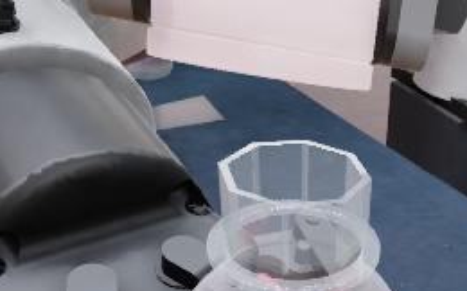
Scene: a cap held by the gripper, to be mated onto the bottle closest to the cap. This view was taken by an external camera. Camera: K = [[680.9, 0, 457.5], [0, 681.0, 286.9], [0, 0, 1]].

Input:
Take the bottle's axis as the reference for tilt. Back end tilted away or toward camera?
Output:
away
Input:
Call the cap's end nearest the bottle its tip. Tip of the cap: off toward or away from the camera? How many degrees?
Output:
Toward, 17°
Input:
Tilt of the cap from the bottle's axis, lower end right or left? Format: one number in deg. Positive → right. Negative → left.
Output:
-6
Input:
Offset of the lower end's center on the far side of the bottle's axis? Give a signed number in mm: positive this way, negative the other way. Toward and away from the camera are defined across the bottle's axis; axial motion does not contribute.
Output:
-7.4
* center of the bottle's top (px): [296, 170]
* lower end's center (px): [263, 72]
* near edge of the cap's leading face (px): [265, 77]
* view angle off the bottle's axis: 63 deg
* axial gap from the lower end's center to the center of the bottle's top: 19.9 mm
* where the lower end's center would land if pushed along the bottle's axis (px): [267, 190]
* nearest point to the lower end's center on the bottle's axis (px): [295, 58]
